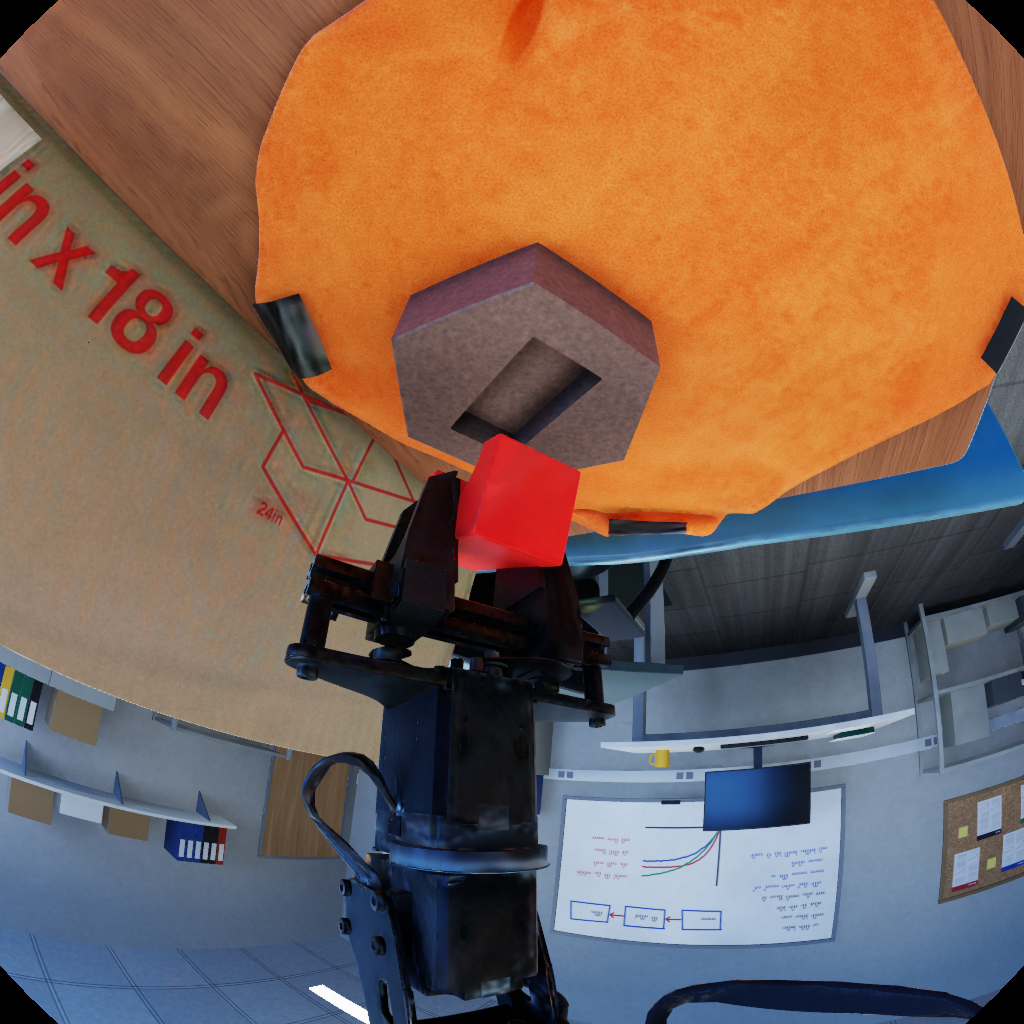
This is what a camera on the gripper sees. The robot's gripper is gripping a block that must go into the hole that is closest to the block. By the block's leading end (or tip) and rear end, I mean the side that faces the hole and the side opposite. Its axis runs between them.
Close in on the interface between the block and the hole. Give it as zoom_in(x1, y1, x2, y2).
zoom_in(390, 260, 730, 600)
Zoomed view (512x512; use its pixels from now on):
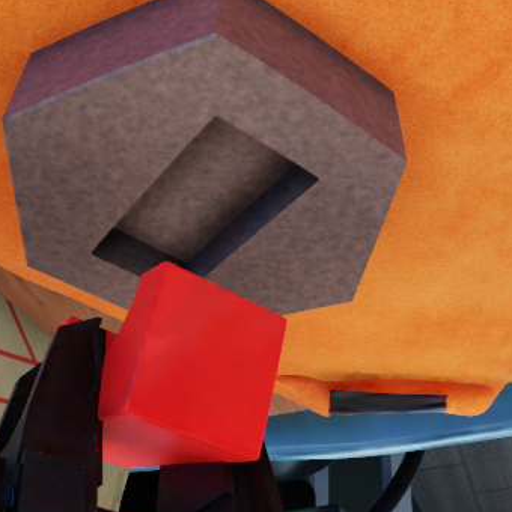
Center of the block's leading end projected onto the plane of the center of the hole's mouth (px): (173, 219)
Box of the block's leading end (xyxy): [56, 258, 289, 362]
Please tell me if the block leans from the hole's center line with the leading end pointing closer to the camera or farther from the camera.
Closer
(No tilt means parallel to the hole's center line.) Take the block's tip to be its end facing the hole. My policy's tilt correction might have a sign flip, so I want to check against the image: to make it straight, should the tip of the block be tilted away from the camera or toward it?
The tip should be tilted away from the camera.
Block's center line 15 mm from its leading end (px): (142, 383)
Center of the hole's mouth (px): (196, 217)
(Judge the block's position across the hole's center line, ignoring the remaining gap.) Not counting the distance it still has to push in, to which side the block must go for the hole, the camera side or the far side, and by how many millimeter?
To the camera side, 2 mm.
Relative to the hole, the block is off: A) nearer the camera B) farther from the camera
B
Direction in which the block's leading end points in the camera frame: [0.23, -0.93, 0.28]
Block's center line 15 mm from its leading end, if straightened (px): (151, 377)
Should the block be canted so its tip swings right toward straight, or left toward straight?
Left
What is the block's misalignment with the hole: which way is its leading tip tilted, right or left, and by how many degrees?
Right, 7 degrees
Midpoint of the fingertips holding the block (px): (137, 373)
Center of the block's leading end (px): (158, 320)
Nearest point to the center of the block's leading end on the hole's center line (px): (184, 318)
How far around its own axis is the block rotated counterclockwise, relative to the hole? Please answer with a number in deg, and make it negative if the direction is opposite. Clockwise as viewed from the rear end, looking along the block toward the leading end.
0
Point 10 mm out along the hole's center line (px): (192, 247)
